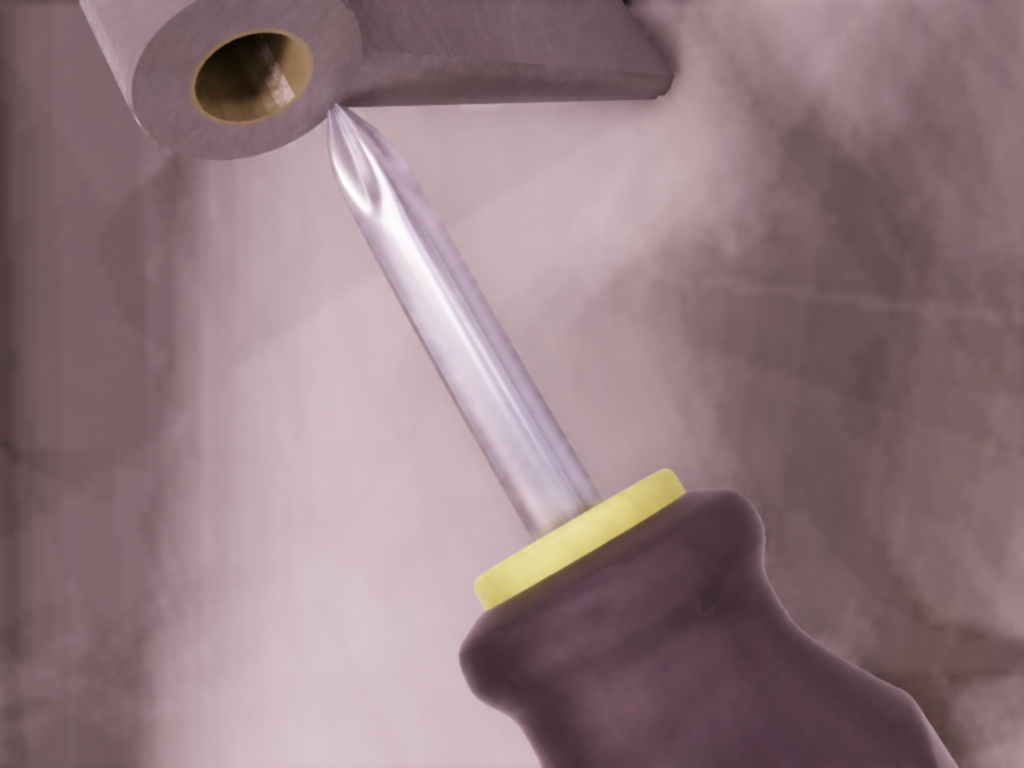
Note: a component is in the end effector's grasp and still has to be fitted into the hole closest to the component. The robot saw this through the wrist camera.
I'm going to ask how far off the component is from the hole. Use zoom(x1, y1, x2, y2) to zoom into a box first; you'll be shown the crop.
zoom(120, 0, 570, 450)
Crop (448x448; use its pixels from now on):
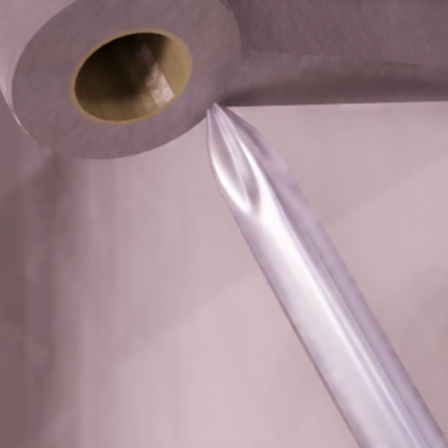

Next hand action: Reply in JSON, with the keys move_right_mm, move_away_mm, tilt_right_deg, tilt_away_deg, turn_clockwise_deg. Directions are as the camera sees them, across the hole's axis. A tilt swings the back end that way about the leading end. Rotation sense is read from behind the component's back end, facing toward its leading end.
{"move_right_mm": -4.6, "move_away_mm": -6.6, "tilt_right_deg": 0, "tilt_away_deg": -3, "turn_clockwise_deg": 0}

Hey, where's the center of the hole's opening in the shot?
(133, 79)

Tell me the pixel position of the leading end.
(215, 108)

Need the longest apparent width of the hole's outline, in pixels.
118

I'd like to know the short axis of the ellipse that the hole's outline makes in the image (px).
82

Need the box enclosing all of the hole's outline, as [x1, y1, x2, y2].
[74, 32, 187, 121]

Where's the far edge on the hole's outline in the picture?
(153, 112)

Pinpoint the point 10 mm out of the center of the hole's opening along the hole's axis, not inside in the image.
(188, 182)

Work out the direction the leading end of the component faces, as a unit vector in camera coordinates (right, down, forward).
[-0.48, -0.85, 0.19]

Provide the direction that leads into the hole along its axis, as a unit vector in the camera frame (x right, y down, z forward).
[-0.48, -0.84, 0.25]

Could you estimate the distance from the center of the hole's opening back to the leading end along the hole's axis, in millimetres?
0.8

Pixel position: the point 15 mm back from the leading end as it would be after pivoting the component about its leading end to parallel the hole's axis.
(295, 253)

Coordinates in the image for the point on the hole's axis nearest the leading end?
(137, 87)

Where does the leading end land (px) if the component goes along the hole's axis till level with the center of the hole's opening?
(211, 101)
